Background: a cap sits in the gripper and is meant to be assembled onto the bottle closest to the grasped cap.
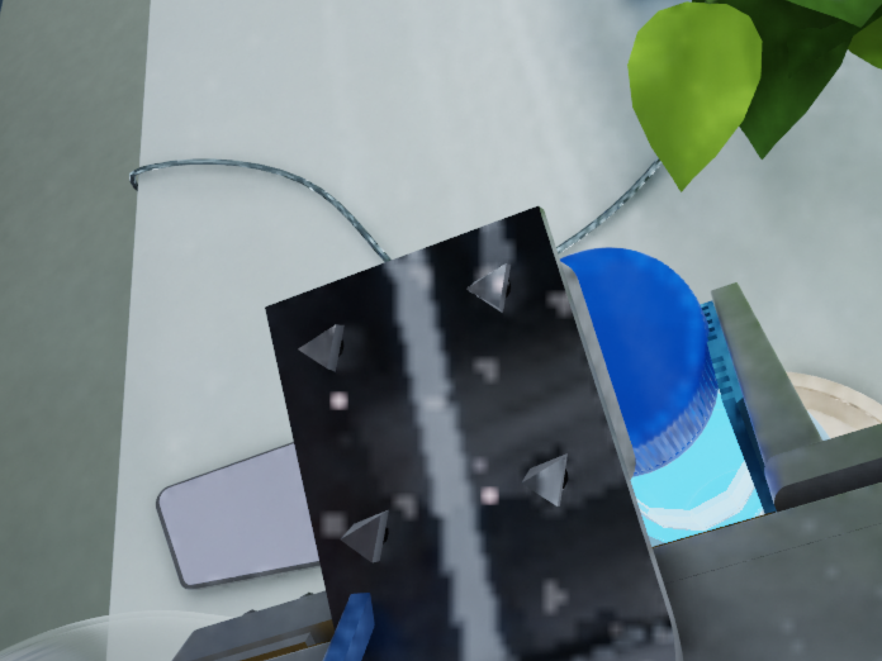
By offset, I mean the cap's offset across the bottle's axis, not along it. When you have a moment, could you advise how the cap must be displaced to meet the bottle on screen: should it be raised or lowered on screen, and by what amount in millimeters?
Lowered, 6.2 mm

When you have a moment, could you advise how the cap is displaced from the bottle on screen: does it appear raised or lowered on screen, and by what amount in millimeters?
Raised, 6.2 mm

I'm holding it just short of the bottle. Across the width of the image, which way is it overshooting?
To the left.

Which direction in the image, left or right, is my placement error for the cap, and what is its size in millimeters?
Left, 6.2 mm
